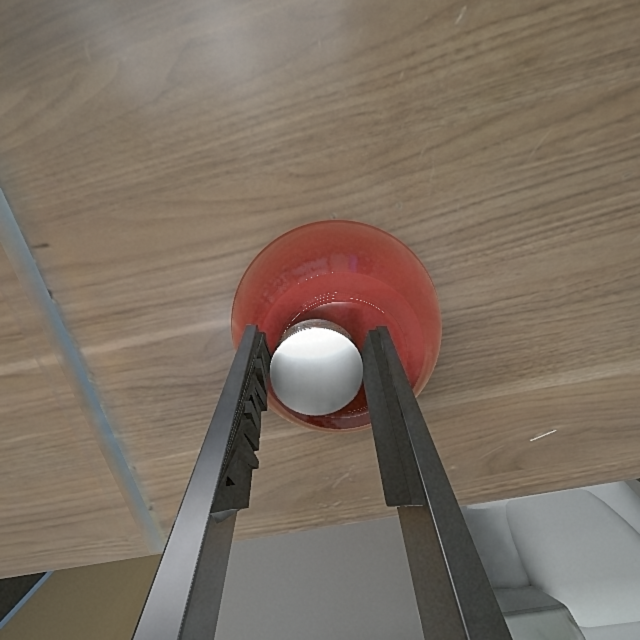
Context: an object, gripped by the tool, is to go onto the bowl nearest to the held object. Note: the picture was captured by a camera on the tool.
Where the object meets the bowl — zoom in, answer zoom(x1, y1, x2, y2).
zoom(160, 140, 480, 460)
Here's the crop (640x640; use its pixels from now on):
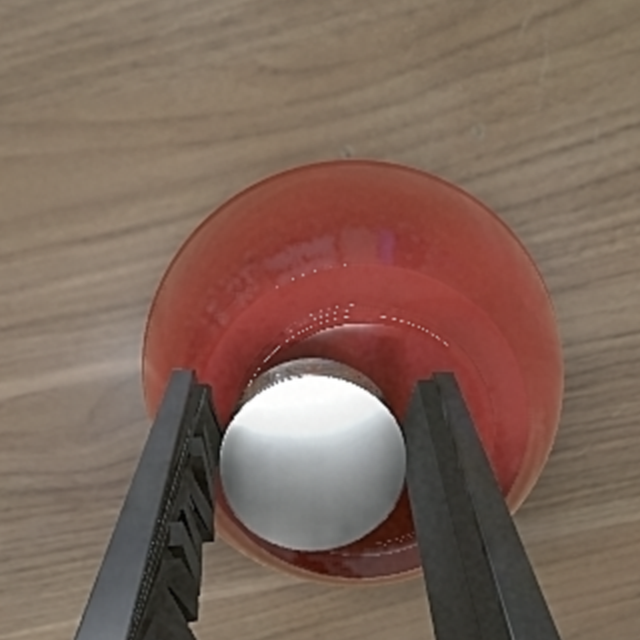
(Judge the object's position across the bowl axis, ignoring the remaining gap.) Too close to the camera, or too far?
Too close.
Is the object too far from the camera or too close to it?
Too close to the camera, by 5 mm.
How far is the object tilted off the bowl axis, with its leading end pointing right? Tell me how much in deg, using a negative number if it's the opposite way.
-4
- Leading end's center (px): (312, 441)
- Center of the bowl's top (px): (361, 437)
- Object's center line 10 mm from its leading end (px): (313, 461)
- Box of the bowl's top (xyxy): [244, 319, 479, 541]
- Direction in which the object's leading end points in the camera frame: [-0.05, -0.20, 0.98]
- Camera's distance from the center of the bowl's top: 10.6 cm
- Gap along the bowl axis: 11 mm
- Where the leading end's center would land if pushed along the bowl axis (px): (313, 423)
